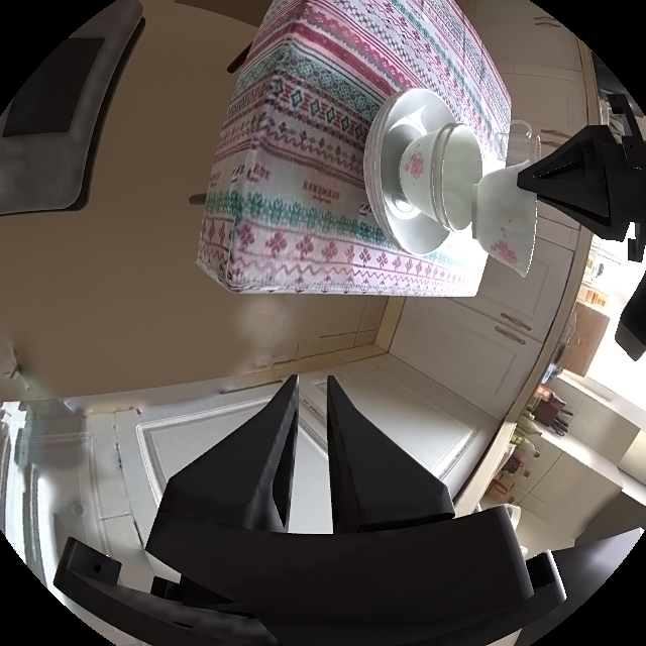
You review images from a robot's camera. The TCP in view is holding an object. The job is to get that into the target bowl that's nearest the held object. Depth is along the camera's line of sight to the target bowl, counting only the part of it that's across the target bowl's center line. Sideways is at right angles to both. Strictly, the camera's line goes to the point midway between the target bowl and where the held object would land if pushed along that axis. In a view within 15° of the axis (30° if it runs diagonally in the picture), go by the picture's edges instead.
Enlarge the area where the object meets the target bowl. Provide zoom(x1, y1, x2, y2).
zoom(310, 70, 570, 330)
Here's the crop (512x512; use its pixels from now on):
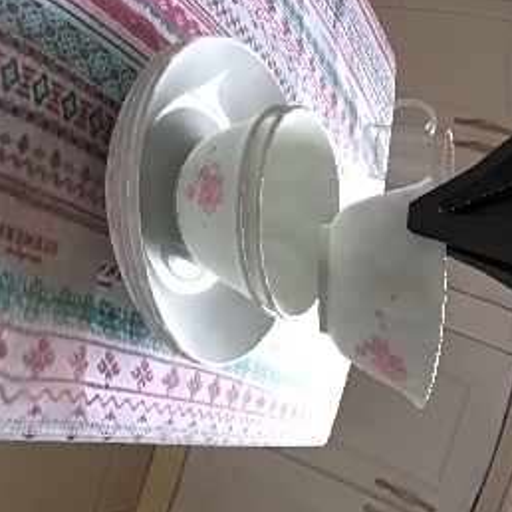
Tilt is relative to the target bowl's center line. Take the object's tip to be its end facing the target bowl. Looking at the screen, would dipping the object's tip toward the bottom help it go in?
No
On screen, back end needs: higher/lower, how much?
Lower, 6.0°
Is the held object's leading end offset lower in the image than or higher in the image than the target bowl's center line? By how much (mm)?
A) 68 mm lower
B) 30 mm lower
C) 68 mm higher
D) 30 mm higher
B
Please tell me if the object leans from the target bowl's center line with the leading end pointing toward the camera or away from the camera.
toward
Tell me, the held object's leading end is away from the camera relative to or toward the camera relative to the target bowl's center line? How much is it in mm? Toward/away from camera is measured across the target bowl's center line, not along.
Hard to tell from this view: somewhere between 2 mm toward and 9 mm away. I'd look again from closer, or from another side.
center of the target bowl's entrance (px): [306, 215]
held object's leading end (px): [323, 278]
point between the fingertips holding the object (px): [410, 222]
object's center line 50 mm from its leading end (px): [423, 292]
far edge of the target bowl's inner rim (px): [338, 225]
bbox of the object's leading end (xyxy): [317, 224, 328, 333]
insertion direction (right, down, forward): [-0.63, -0.39, 0.68]
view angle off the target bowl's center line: 68.2°
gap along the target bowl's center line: 11 mm
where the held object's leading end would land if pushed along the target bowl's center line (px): [302, 274]
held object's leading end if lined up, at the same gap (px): [328, 218]
